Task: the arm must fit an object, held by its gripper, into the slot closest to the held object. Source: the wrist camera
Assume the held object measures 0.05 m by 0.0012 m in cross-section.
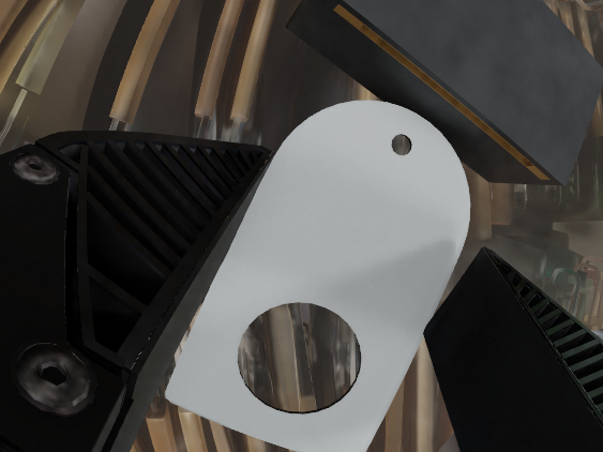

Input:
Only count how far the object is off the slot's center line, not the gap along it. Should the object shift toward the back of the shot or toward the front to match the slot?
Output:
Toward the front
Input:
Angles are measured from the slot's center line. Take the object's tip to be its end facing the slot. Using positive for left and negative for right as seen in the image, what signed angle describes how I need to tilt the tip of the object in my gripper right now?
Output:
-5°
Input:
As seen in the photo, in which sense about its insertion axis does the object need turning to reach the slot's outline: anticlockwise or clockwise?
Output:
clockwise
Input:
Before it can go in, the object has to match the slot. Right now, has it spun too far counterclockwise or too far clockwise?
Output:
counterclockwise
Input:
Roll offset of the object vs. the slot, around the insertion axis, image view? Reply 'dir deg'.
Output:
ccw 9
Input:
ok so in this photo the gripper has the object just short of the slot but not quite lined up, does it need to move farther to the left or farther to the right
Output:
farther to the right
